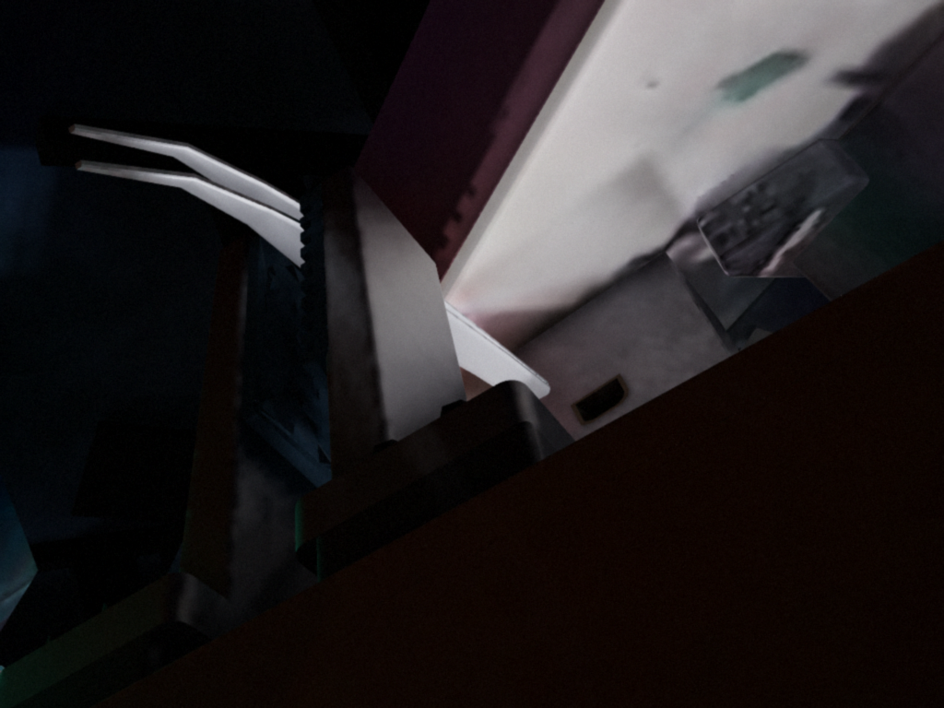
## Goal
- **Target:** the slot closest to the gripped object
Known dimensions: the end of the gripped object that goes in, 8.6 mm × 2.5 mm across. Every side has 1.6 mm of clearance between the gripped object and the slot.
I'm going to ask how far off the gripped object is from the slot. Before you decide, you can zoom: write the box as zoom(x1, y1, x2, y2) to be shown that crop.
zoom(480, 250, 700, 470)
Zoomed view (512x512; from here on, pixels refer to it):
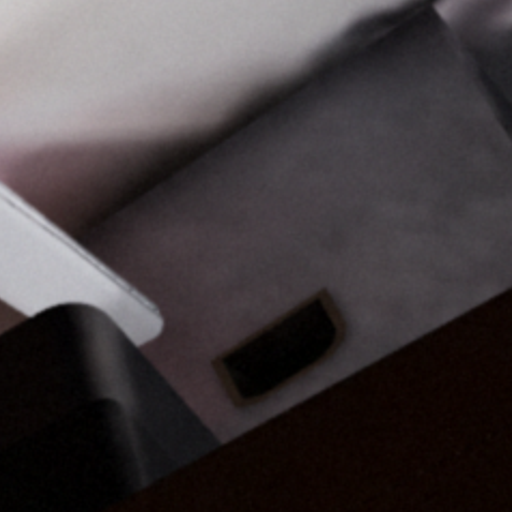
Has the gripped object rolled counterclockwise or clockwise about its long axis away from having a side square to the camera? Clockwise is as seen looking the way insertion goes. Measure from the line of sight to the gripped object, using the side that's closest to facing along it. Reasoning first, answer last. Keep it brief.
Across its leading end, its midline runs from (100, 355) to (166, 321)
Square to the camera, that would run from (112, 369) to (154, 306)
So it's rolled about 33° clockwise
Final answer: clockwise
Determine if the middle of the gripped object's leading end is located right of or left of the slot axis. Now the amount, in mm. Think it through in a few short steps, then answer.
Leading end at (133, 338), slot at (282, 351)
Gap along the axis ≈ 12.8 mm
Pushed straight in, it lands at (183, 371)
Its miss has a component of 100.3 px left
Scale that way ≈ 9.26 px/mm
Offset = 100.3 / 9.26 = 10.8 mm
Final answer: left, 10.8 mm
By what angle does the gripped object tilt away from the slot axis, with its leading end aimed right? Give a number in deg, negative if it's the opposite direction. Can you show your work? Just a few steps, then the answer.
Leading end at (133, 338)
20 mm back along its center line: (49, 284)
If it were straight, that would be at (46, 280)
The difference has a component of 3.3 px right
At about 9.97 px/mm, that's 3.3 / 9.97 = 0.3 mm
Its back end leans asin(0.3 / 20) = 1° that way, so its leading end points left
Final answer: -1
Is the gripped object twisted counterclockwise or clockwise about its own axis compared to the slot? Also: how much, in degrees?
clockwise, 6 degrees
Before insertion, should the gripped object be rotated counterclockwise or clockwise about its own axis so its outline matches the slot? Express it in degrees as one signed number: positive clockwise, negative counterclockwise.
-6
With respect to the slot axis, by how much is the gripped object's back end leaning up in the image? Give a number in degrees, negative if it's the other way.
-1
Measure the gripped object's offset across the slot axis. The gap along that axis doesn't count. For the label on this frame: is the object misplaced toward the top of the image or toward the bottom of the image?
Bottom
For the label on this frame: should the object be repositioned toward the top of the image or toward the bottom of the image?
Top
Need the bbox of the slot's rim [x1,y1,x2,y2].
[221, 301, 334, 397]
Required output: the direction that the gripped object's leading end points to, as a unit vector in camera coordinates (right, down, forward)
[0.44, 0.28, 0.85]
